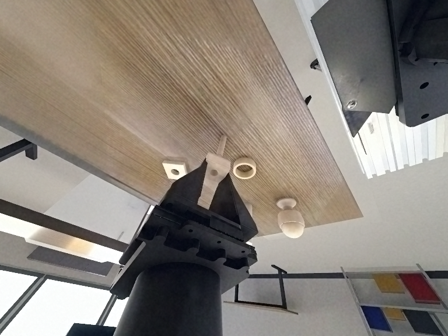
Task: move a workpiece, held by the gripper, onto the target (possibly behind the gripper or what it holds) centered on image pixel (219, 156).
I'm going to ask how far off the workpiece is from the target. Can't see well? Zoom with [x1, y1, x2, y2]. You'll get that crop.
[180, 110, 280, 210]
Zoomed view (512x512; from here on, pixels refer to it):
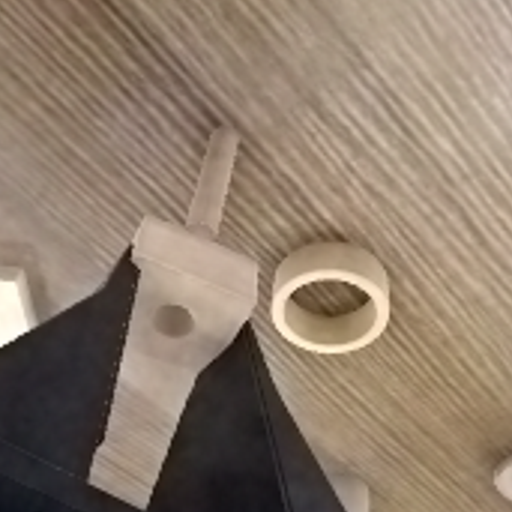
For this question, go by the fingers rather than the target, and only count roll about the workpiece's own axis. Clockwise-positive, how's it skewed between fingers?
-12°
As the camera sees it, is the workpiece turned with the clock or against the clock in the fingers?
against
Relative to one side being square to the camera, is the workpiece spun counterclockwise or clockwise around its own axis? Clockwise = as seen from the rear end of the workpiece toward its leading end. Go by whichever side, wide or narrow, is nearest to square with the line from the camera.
Clockwise
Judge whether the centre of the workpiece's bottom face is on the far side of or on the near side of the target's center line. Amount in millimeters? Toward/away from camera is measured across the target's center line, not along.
Far side, 2.9 mm
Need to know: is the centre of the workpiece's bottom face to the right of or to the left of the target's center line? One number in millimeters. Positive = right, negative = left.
-1.5
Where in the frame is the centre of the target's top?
[199, 235]
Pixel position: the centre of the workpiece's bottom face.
[181, 279]
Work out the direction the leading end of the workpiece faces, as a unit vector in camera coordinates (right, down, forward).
[0.08, -0.64, 0.76]
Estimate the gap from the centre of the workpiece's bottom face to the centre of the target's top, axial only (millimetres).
14.7 mm
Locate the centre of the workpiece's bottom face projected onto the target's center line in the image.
[189, 272]
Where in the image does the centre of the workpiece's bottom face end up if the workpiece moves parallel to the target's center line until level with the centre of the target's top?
[191, 242]
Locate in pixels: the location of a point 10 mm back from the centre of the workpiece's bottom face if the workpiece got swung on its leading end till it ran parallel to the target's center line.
[174, 306]
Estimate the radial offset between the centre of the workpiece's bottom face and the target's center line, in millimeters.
3.2 mm
